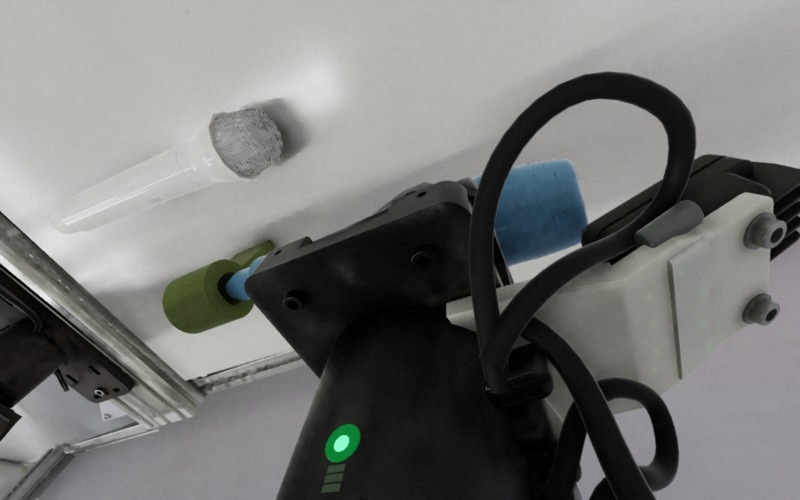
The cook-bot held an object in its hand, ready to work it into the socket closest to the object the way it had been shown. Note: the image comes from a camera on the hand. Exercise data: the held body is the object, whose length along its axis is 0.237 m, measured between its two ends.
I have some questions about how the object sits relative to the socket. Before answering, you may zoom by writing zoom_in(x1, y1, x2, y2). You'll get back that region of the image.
zoom_in(190, 210, 290, 310)
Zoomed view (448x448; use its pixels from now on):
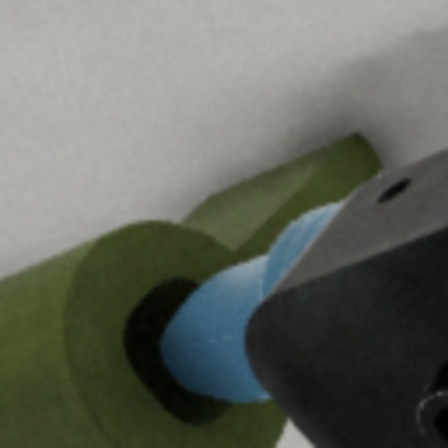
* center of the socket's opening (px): (189, 350)
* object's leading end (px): (205, 343)
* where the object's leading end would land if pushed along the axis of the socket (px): (189, 349)
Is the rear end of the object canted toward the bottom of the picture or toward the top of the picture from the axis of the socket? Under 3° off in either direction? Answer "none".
down
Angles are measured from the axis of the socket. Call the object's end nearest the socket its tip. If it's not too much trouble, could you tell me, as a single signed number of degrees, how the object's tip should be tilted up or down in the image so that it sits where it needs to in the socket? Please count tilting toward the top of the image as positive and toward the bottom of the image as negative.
-5°
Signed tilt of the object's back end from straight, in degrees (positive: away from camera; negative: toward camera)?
-12°
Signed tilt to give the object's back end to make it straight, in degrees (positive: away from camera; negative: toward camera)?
+12°
